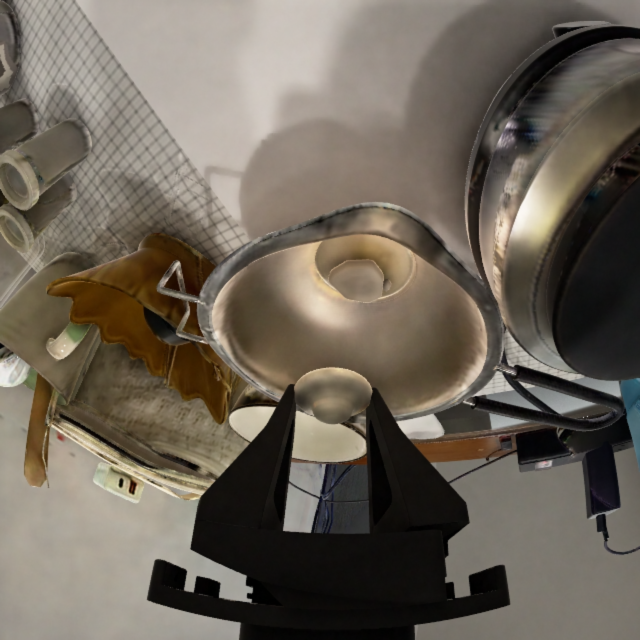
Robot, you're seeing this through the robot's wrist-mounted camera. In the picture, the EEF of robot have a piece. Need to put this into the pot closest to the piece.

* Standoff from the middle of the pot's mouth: 0.0039 m

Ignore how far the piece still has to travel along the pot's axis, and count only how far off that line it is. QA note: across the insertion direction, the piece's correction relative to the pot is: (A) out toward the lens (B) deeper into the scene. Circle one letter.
A

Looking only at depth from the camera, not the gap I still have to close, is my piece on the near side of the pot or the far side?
It's on the far side.
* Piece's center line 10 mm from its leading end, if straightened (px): (329, 408)
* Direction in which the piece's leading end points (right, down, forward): [0.04, -0.68, 0.74]
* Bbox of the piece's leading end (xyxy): [295, 365, 370, 408]
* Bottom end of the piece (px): (332, 389)
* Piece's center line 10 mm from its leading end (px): (332, 407)

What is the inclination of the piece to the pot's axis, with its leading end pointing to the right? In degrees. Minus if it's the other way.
-8

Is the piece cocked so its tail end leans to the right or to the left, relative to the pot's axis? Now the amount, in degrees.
8° right

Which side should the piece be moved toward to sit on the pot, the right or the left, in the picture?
right

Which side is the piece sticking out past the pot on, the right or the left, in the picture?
left
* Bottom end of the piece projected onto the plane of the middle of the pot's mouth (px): (334, 381)

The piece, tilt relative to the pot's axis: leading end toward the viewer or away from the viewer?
Away

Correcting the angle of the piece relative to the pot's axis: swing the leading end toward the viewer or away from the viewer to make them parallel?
Toward
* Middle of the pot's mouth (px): (348, 357)
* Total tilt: 11°
